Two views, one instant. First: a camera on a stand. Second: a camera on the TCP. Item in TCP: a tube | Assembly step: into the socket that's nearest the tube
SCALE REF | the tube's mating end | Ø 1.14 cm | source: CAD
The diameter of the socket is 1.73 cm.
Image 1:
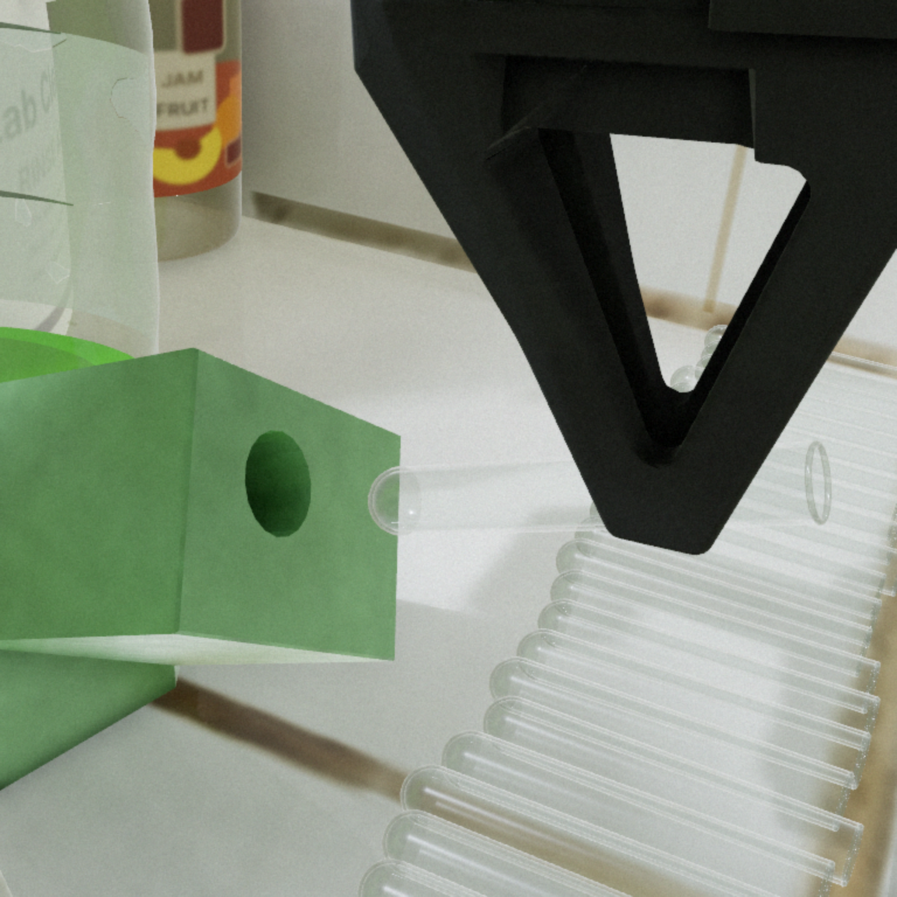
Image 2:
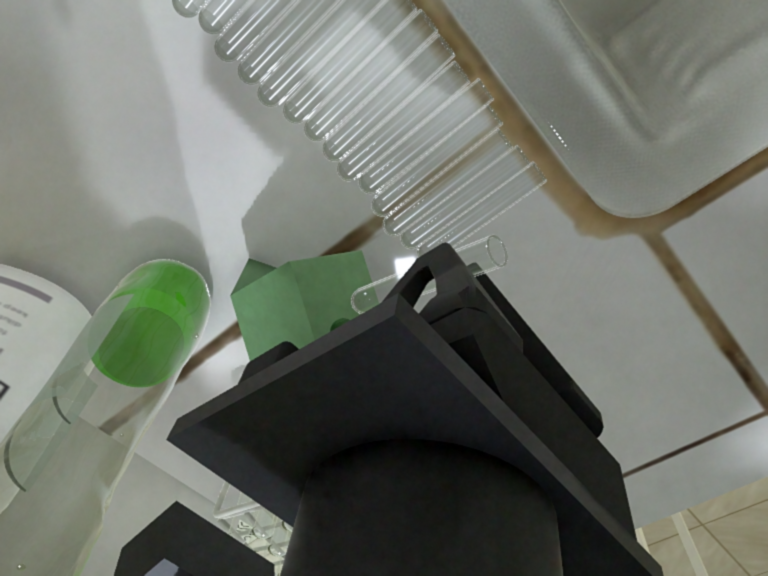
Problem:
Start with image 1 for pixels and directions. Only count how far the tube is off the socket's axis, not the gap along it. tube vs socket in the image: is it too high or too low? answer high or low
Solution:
low
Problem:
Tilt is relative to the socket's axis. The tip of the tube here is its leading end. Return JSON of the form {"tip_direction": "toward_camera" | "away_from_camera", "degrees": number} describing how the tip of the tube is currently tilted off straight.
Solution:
{"tip_direction": "away_from_camera", "degrees": 2}
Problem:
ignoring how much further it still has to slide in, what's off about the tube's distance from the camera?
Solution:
it's too far
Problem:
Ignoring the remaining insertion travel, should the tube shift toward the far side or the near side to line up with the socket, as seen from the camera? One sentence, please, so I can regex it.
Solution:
It should shift toward the near side.
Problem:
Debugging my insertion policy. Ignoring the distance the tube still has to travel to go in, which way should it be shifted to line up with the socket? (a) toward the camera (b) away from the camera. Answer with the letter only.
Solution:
a
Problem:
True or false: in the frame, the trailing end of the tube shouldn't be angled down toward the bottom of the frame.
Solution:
True
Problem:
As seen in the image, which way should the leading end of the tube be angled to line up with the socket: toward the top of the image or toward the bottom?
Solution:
bottom
